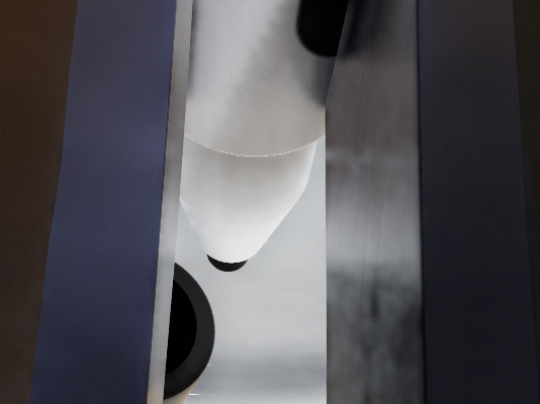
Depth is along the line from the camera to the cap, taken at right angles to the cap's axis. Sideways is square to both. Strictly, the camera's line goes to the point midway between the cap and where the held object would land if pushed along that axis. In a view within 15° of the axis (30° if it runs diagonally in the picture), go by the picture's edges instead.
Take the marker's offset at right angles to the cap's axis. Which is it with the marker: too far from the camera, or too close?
Too far from the camera, 3 mm.

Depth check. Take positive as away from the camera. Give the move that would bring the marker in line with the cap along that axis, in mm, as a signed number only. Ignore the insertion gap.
-3

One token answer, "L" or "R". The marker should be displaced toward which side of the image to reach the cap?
L

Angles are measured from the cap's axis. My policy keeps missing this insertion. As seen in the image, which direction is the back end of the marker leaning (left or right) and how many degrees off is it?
Left, 10 degrees

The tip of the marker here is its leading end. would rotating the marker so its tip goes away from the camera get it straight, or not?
no
